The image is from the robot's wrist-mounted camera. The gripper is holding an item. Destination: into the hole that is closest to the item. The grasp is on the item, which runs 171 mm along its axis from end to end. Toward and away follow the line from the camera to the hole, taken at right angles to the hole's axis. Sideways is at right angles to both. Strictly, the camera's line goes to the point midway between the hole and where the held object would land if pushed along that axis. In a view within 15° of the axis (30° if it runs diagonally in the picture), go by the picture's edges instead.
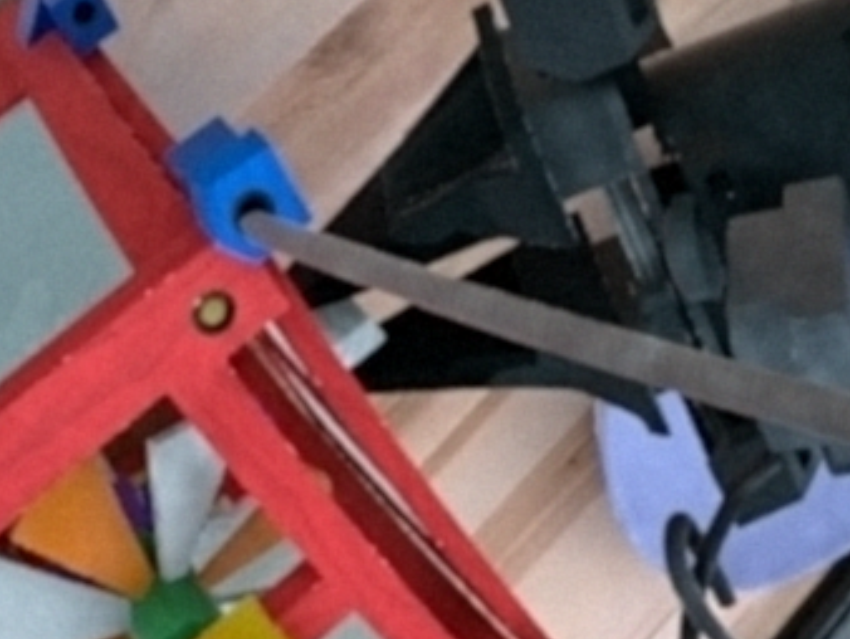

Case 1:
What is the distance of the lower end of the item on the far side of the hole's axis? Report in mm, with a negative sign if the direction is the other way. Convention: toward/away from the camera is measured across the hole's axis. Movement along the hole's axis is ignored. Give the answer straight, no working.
-2.5
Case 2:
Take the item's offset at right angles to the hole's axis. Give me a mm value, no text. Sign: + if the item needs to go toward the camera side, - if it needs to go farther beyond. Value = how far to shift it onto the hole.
-2.5
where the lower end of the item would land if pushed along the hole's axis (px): [235, 210]
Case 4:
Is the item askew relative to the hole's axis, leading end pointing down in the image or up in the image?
down
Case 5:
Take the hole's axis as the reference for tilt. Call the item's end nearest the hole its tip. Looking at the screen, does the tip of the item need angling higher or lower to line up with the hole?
Higher
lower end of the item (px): [246, 223]
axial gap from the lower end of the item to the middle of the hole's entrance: 4.8 mm
